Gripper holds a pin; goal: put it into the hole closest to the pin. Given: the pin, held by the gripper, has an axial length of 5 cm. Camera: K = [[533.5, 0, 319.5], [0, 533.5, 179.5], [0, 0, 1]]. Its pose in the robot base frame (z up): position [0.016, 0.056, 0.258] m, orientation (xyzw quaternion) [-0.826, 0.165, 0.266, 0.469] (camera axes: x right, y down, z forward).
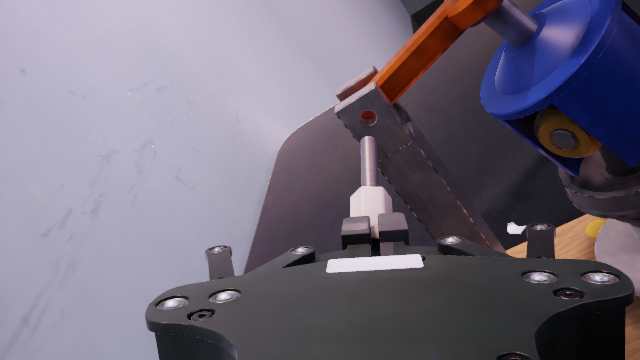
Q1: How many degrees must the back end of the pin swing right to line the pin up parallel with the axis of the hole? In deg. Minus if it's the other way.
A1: 0

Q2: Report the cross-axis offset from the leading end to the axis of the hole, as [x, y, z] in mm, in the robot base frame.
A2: [0.0, 0.0, -0.2]

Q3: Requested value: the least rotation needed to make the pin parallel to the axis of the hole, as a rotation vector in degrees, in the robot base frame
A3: [-12, 1, 7]

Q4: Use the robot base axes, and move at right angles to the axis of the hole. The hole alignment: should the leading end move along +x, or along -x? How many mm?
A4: 0 mm

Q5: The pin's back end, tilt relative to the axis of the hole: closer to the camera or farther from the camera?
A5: farther

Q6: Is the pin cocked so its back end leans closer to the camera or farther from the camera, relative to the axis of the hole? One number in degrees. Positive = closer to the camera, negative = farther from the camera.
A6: -14

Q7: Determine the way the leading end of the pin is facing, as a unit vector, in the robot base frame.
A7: [0.23, 0.95, 0.21]

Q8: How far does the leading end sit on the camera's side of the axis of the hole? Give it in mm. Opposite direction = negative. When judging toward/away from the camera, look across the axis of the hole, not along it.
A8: 0

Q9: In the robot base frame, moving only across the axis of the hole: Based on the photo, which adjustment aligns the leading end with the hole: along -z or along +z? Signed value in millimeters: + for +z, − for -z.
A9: 0

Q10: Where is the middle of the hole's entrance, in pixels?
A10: (368, 118)

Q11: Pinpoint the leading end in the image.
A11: (368, 140)

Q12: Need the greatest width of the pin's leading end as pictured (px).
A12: 16 px

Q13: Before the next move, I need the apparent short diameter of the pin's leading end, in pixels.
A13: 11 px

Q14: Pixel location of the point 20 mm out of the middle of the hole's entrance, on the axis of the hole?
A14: (368, 142)

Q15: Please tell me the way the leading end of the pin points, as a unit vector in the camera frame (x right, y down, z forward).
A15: [0.04, -0.74, 0.67]

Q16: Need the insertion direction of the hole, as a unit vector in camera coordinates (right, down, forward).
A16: [0.06, -0.56, 0.83]

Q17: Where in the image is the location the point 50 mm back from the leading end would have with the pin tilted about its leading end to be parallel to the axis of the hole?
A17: (370, 223)

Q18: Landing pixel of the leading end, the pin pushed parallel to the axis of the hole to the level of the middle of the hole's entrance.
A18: (367, 117)
